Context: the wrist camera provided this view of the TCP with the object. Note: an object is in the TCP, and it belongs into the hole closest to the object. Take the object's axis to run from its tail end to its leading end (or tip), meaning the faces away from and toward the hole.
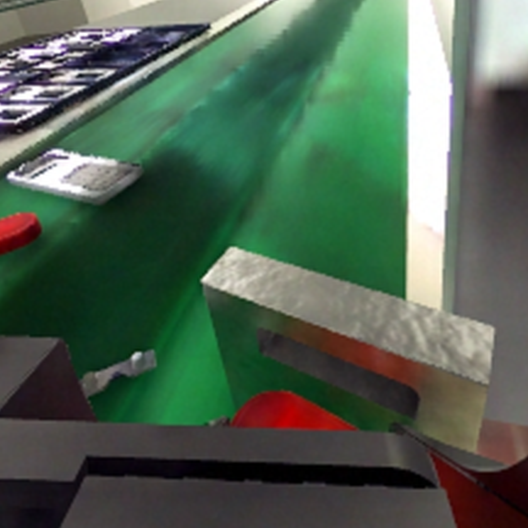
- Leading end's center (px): (330, 420)
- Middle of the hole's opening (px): (330, 369)
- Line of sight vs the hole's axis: 60.1 deg
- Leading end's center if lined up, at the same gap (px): (320, 392)
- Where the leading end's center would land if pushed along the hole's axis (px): (340, 397)
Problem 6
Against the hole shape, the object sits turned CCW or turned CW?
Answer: CW
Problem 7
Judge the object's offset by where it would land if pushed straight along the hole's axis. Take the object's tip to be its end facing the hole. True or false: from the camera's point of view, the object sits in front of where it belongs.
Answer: False
